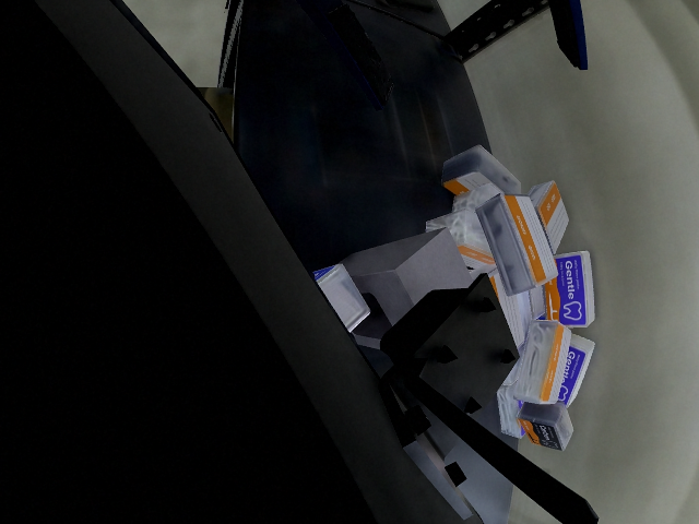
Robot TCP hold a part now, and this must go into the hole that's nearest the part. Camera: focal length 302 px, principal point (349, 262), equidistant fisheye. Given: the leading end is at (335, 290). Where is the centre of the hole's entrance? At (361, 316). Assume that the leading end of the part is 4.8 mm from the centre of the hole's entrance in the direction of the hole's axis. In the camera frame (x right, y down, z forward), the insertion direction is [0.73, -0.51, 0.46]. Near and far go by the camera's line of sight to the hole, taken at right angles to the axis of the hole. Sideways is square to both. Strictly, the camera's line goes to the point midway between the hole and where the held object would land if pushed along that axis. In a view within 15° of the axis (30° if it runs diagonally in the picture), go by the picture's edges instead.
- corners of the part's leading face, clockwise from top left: (304, 274), (343, 262), (372, 309), (328, 311)
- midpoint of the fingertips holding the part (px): (313, 317)
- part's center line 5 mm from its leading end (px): (329, 294)
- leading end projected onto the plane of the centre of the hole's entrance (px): (340, 286)
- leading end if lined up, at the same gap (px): (356, 321)

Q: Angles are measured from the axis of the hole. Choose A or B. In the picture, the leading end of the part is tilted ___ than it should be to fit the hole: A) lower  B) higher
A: B

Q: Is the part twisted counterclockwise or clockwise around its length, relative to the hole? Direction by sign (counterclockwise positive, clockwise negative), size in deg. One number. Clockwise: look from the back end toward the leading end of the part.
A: -0.1

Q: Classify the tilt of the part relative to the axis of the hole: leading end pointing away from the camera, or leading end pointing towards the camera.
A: away

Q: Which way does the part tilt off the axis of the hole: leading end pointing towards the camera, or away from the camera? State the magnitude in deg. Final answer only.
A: 5.0 degrees away

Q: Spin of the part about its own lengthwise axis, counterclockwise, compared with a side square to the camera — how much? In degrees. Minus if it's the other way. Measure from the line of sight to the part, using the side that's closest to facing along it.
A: -14.4
